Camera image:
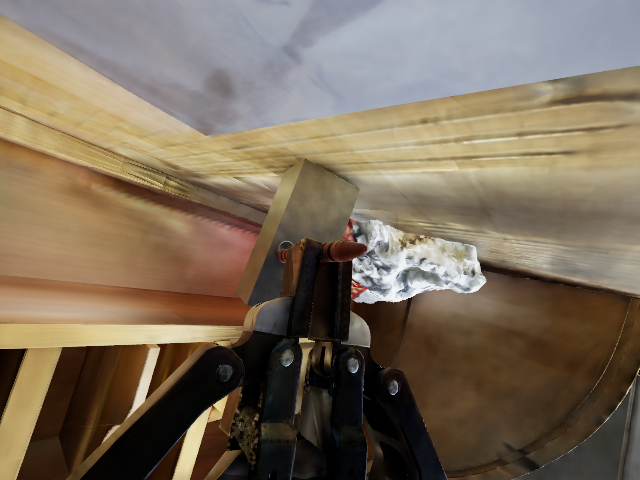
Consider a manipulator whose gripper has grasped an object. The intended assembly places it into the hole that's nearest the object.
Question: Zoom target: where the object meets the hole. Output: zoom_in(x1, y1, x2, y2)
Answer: zoom_in(250, 210, 350, 310)
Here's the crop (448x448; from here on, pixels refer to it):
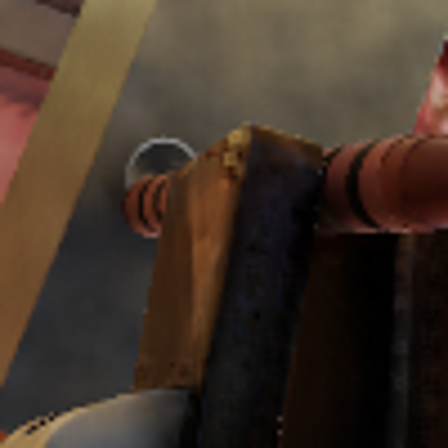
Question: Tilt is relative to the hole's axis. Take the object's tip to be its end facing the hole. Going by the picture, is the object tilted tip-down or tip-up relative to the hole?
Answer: tip-down
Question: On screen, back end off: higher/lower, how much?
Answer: Higher, 5.4°
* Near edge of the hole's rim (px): (130, 170)
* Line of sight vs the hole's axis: 18.0°
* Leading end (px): (148, 207)
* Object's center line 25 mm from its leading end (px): (215, 201)
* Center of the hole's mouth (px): (163, 177)
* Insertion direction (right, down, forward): [-0.41, -0.02, 0.91]
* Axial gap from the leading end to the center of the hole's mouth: 1.2 mm
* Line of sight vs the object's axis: 17.5°
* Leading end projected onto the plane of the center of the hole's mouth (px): (146, 206)
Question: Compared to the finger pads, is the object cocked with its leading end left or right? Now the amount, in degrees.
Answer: 0.2° right
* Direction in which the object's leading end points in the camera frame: [-0.42, 0.08, 0.90]
